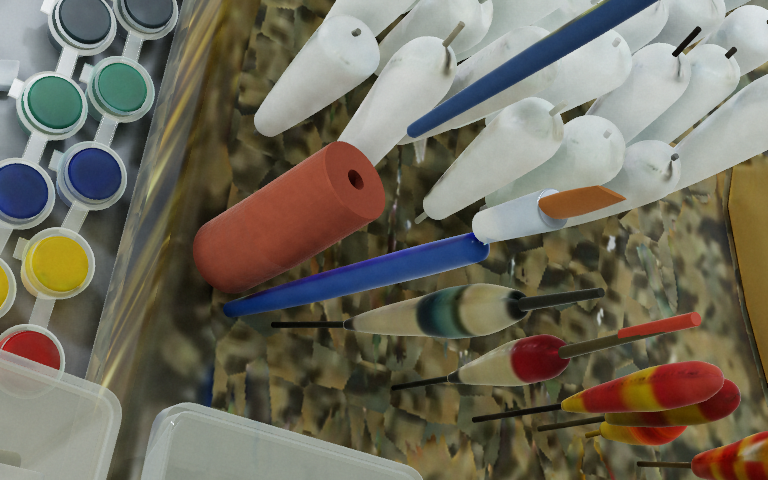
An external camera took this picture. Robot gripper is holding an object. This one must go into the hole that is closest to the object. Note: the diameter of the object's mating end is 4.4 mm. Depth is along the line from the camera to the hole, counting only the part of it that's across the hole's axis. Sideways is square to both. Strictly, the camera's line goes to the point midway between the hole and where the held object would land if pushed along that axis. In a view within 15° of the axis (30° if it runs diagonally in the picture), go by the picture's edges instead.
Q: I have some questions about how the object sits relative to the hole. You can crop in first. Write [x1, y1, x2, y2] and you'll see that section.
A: [260, 0, 500, 240]
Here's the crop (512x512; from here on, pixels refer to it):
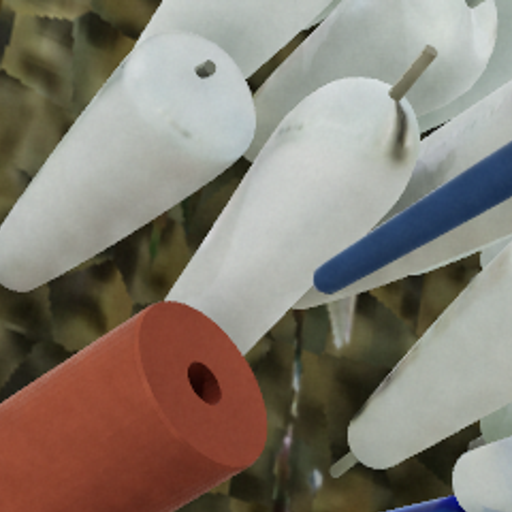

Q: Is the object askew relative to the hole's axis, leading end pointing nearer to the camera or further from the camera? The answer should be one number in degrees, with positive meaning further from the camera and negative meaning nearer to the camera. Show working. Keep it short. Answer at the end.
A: If it were straight, the object would be seen about 61° from end-on
It's seen about 56° from end-on
Its rear end leans 61 - 56 = 5° nearer to the camera, so its leading end points further from the camera
Answer: 5

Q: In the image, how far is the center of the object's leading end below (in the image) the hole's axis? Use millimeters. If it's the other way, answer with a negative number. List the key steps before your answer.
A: Leading end at [316, 285], hole at [204, 383]
Gap along the axis ≈ 18.6 mm
Pushed straight in, it lands at [191, 364]
Its miss has a component of 22.7 px toward the top of the picture
Scale that way ≈ 9.06 px/mm
Offset = 22.7 / 9.06 = 2.5 mm
Answer: -2.5

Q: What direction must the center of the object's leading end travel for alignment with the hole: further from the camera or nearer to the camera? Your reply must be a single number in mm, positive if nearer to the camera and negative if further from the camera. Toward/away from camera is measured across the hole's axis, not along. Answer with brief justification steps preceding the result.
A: Leading end at [316, 285], hole at [204, 383]
Gap along the axis ≈ 18.6 mm
Pushed straight in, it lands at [191, 364]
Its miss has a component of 1.3 px nearer to the camera
Scale that way ≈ 4.76 px/mm
Offset = 1.3 / 4.76 = 0.3 mm
Answer: -0.3

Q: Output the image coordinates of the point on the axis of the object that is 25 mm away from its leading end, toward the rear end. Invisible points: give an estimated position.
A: [491, 179]

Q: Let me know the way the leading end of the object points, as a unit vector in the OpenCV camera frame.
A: [-0.70, 0.38, 0.61]
